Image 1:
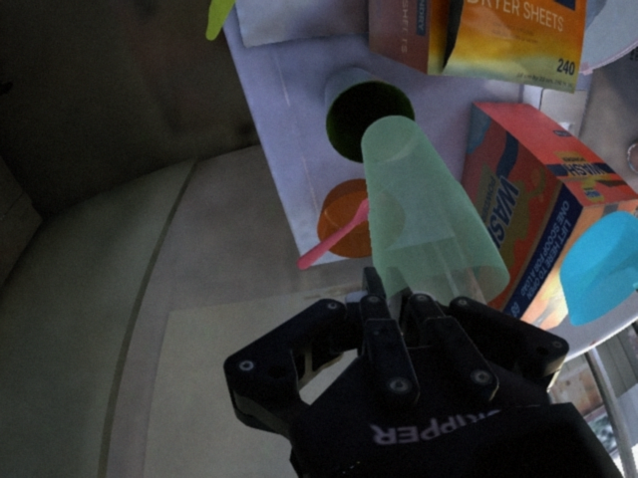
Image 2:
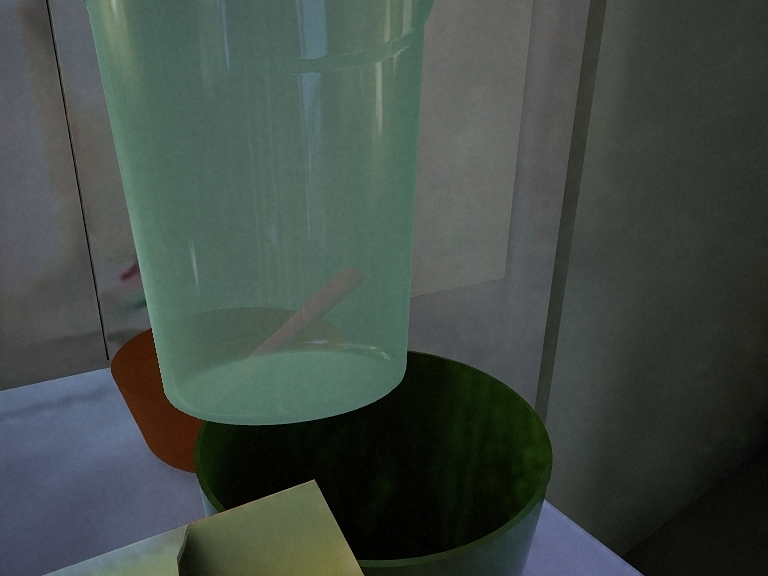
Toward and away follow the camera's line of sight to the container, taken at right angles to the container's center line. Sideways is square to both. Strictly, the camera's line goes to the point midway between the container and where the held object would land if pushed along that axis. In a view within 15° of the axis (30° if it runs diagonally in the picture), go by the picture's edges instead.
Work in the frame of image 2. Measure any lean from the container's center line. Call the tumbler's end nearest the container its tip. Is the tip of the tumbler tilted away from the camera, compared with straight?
No
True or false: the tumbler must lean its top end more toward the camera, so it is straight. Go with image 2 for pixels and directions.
True
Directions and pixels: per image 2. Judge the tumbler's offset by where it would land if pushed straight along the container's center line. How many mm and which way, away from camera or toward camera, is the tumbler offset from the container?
6.3 mm away from the camera.
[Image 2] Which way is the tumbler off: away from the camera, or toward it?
away
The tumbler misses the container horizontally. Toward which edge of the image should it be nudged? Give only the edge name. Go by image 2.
right
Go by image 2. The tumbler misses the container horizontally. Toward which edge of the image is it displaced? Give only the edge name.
left
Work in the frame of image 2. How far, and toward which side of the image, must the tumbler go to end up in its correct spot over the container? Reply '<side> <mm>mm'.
right 19.0mm
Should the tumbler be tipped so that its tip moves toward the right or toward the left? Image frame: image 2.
Its tip should move toward the left.
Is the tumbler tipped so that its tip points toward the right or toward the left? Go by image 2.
Its tip points toward the right.
